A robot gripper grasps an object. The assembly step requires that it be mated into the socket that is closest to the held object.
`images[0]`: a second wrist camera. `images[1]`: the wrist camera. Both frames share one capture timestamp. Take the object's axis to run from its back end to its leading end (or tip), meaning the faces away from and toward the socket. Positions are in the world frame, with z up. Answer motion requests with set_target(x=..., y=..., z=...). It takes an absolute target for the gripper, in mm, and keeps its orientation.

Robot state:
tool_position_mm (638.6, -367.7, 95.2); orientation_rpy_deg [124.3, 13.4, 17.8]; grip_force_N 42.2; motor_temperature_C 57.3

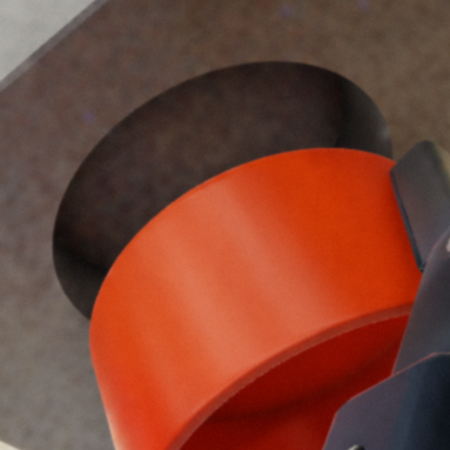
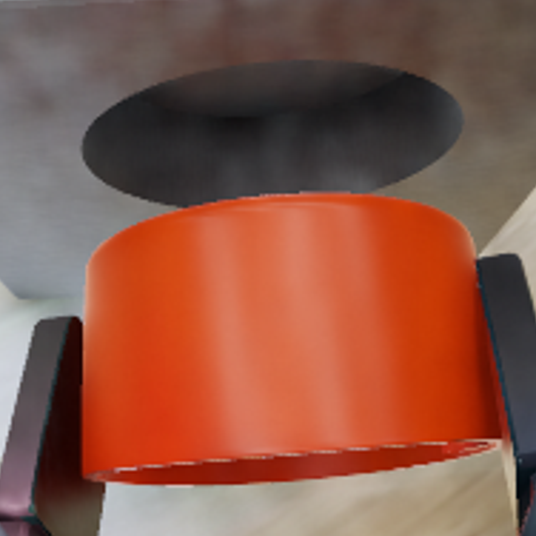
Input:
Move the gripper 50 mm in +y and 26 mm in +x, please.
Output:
set_target(x=664.6, y=-317.7, z=95.2)
